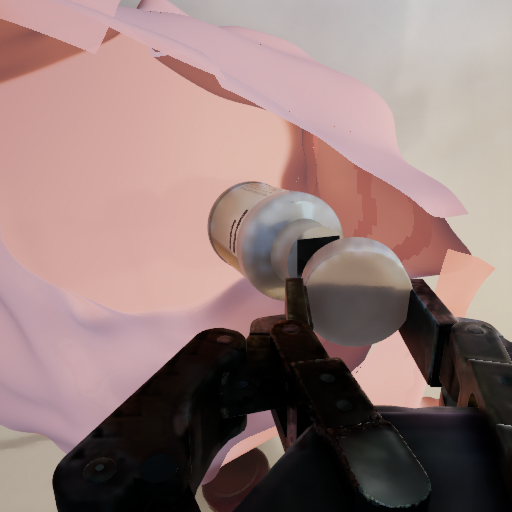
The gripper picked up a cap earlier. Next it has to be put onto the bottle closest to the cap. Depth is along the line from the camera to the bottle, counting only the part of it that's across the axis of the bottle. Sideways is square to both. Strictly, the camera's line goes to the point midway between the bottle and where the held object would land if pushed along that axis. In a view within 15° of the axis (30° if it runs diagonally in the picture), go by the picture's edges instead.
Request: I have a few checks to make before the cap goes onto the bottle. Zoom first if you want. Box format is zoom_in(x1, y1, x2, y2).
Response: zoom_in(230, 150, 470, 390)
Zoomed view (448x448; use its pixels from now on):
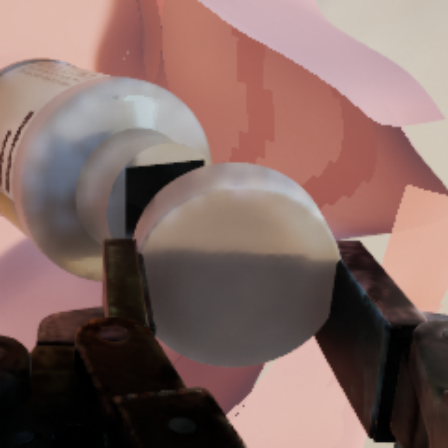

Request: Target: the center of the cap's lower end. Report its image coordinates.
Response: (228, 252)

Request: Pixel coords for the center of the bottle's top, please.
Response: (165, 206)

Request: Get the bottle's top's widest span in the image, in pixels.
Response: 128 px

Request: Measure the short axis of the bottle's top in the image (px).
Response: 107 px

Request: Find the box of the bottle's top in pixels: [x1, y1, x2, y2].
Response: [108, 142, 220, 268]

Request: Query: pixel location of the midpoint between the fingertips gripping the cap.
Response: (225, 284)

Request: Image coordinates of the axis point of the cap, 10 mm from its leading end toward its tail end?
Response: (234, 276)

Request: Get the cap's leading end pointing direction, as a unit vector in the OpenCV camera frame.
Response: [0.08, -0.39, 0.92]

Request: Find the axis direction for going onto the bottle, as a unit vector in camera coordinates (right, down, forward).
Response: [-0.36, -0.23, 0.90]

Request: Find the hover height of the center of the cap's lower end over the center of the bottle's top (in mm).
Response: 32.6 mm

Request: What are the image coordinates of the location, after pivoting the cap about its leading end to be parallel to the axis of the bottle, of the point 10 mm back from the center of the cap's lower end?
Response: (257, 267)

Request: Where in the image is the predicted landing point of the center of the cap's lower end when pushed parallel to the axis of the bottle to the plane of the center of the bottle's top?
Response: (151, 212)

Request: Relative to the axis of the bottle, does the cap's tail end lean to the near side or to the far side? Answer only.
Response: Near side

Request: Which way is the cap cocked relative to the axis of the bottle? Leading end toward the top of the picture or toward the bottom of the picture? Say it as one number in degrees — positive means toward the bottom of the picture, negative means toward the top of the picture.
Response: -19.8

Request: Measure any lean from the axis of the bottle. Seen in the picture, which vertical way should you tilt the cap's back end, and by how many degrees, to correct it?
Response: Up, 19.8°

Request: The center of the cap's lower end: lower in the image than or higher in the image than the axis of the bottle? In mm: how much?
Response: Lower, 2.8 mm

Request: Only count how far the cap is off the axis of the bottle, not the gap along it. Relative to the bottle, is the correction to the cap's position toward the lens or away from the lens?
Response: Away from the lens

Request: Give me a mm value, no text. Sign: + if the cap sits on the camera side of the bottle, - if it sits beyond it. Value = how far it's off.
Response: 2.7
